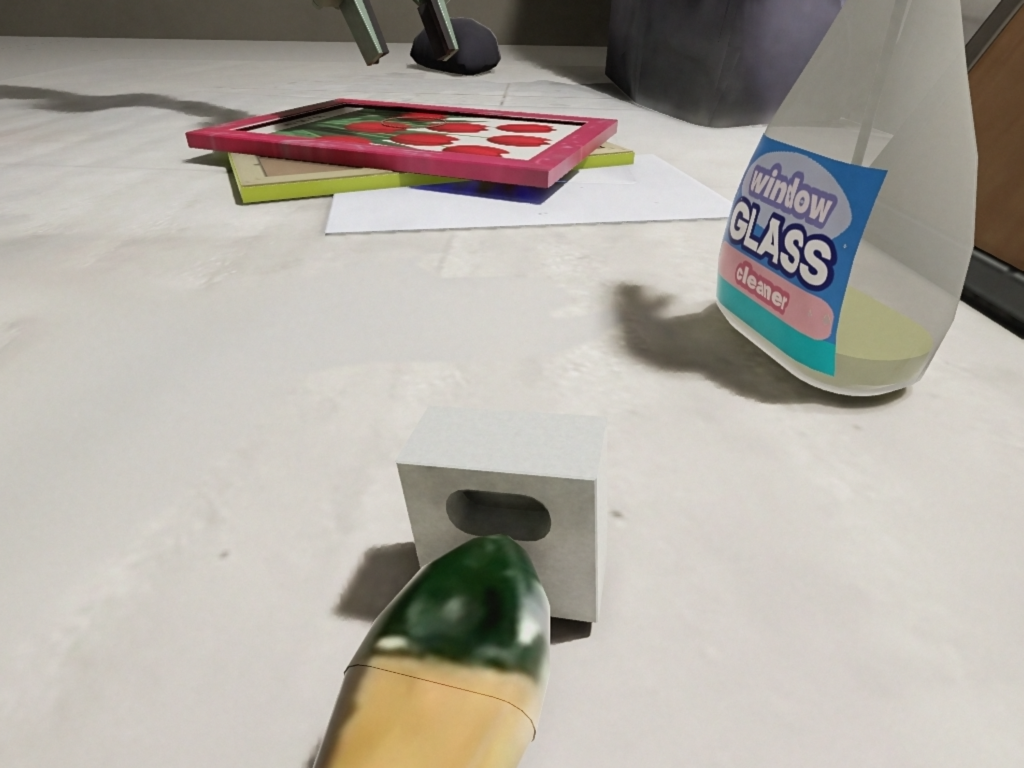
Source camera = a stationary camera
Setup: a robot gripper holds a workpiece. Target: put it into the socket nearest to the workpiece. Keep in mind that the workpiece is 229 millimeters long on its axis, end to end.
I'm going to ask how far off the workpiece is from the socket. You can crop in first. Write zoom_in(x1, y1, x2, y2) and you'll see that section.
zoom_in(200, 328, 640, 768)
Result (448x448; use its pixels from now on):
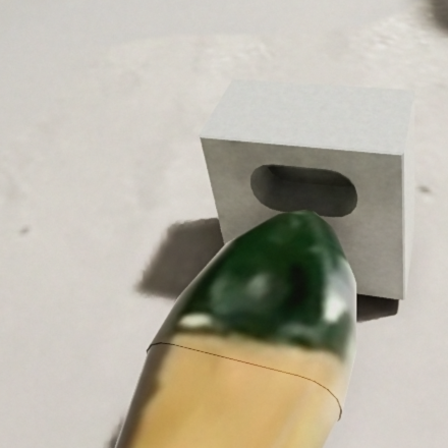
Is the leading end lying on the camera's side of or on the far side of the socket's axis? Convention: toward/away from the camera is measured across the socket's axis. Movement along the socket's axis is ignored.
far side
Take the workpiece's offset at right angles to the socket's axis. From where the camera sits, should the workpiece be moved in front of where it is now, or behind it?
in front
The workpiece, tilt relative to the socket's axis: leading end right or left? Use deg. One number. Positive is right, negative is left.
3.8
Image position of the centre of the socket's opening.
(303, 191)
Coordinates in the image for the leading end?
(309, 216)
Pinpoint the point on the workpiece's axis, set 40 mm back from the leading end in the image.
(242, 377)
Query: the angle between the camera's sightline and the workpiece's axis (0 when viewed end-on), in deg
49.5°
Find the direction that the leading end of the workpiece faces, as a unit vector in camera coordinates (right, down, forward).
[0.29, -0.51, 0.81]
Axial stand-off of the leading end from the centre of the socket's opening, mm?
3.3 mm
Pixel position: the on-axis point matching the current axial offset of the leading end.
(299, 201)
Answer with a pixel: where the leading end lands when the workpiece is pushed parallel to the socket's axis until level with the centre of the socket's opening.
(313, 205)
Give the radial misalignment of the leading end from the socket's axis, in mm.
4.8 mm
